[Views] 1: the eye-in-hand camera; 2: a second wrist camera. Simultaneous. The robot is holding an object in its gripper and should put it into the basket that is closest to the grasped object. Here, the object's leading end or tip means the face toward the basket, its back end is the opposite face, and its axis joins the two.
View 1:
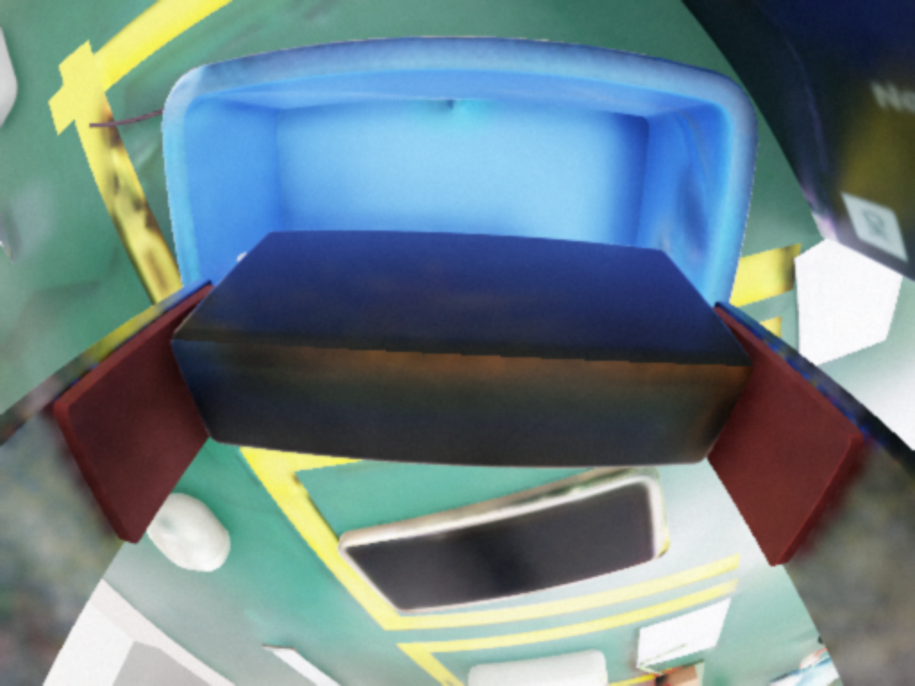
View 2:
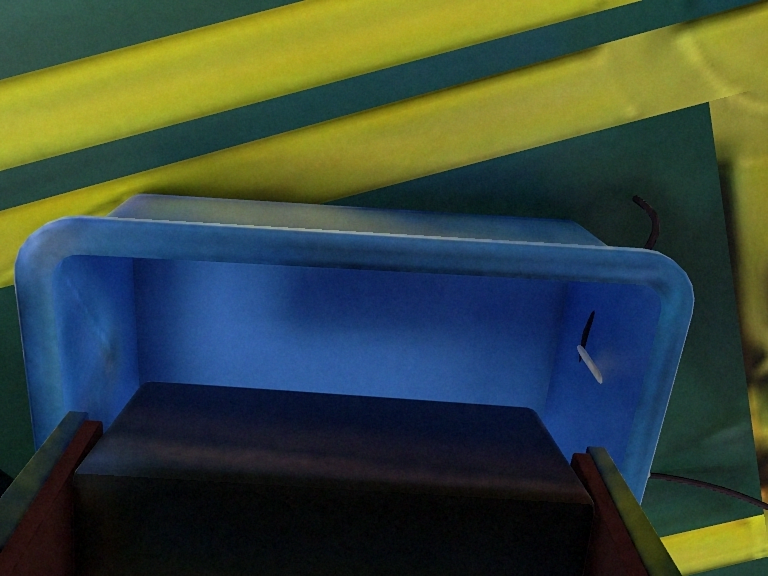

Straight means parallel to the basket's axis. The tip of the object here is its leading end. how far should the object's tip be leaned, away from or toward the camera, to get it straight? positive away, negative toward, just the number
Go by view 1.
+8°
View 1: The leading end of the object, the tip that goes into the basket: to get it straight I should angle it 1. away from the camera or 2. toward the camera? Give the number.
1
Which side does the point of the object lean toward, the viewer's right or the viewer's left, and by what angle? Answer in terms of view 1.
The viewer's left, 3°
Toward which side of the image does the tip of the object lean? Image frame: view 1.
Left
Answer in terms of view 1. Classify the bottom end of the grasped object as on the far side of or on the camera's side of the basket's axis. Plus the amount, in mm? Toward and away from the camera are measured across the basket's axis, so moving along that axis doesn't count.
Far side, 2.9 mm
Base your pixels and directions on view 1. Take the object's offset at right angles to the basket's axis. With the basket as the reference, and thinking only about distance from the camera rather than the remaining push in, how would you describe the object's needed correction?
Closer to the camera
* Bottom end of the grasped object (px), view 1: x=465, y=279
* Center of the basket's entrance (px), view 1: x=446, y=255
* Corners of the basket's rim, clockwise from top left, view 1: x=177, y=96, x=741, y=104, x=678, y=416, x=224, y=395
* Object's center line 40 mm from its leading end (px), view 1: x=461, y=409
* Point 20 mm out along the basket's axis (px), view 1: x=438, y=284
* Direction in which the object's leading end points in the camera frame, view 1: [0.03, -0.58, 0.81]
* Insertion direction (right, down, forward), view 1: [0.05, -0.45, 0.89]
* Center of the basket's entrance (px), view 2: x=357, y=438
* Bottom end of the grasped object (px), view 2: x=338, y=439
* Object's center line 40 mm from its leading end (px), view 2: x=336, y=542
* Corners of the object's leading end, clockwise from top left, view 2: x=142, y=377, x=535, y=405, x=520, y=496, x=141, y=473
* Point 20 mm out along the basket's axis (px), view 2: x=359, y=492
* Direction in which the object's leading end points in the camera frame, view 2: [-0.05, -0.24, 0.97]
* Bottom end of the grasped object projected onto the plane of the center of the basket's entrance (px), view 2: x=338, y=424
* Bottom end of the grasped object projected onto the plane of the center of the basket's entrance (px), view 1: x=466, y=271
